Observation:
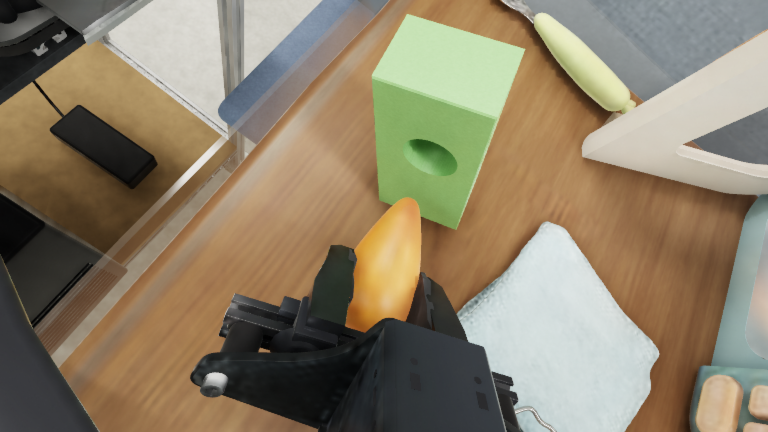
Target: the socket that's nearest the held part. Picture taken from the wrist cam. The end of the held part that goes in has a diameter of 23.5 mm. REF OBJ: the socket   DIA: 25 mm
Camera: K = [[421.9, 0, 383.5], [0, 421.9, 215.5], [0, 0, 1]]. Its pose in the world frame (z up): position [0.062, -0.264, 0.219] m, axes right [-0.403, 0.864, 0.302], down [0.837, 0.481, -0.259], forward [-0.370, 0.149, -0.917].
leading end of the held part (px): (411, 198)
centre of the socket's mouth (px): (429, 158)
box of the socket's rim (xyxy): [402, 139, 457, 175]
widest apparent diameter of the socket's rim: 58 px
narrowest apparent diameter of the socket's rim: 31 px
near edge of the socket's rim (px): (436, 143)
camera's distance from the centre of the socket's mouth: 18.3 cm
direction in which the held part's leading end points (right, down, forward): [0.36, -0.92, 0.18]
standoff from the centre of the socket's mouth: 18.7 mm
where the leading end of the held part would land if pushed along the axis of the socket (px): (427, 163)
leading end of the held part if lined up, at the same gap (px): (413, 194)
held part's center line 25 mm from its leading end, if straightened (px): (387, 249)

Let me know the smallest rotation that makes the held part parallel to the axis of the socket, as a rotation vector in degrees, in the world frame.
[0, -10, -6]

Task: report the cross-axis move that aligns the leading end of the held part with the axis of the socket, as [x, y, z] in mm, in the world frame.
[0.0, -0.9, 4.1]

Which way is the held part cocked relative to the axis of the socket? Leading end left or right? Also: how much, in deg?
3.6° left

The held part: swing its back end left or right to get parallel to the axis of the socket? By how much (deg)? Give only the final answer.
3.6° left

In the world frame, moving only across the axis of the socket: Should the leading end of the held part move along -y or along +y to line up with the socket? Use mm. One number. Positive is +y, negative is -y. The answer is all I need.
-0.9

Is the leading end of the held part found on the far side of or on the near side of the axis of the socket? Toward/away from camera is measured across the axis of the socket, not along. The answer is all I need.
far side

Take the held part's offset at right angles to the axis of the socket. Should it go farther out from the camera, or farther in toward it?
Farther in toward the camera, 4.1 mm.

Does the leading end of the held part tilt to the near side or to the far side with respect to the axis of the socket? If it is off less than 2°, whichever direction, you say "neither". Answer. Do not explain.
near side

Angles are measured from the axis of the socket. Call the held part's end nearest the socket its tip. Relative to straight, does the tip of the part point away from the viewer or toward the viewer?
toward
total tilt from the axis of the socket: 12.0°
